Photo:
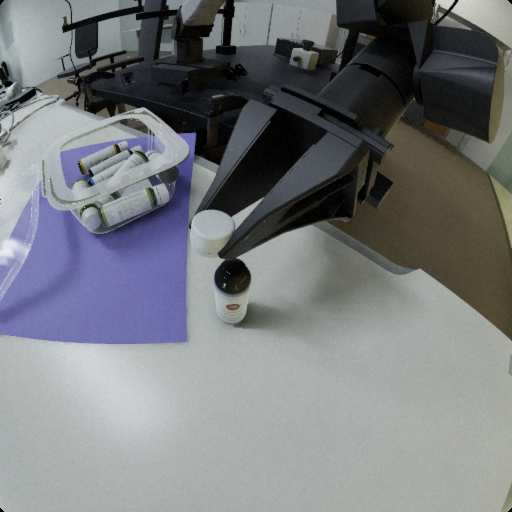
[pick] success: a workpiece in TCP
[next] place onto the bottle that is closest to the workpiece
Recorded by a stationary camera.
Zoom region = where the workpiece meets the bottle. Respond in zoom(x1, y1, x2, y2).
zoom(170, 200, 290, 320)
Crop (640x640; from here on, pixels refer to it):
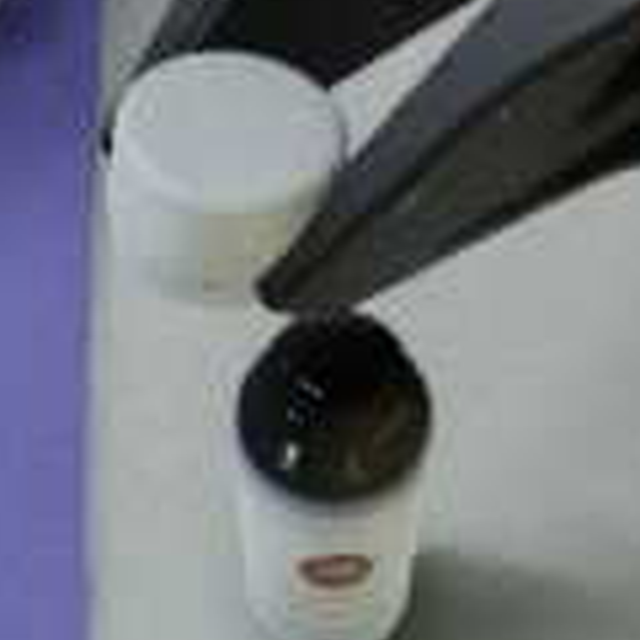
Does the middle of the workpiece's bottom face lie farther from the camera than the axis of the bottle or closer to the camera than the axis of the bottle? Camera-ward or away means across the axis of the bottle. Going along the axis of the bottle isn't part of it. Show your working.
Leading end at (217, 226), bottle at (336, 368)
Gap along the axis ≈ 23.8 mm
Pushed straight on, it lands at (227, 357)
Its miss has a component of 12.7 px farther from the camera
Scale that way ≈ 7.71 px/mm
Offset = 12.7 / 7.71 = 1.6 mm
Answer: farther
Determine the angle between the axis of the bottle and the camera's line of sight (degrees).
31
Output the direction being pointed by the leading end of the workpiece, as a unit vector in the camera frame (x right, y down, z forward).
[-0.23, 0.65, 0.72]
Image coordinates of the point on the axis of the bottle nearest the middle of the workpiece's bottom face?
(343, 238)
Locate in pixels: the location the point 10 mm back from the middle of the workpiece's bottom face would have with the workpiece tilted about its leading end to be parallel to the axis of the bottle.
(213, 159)
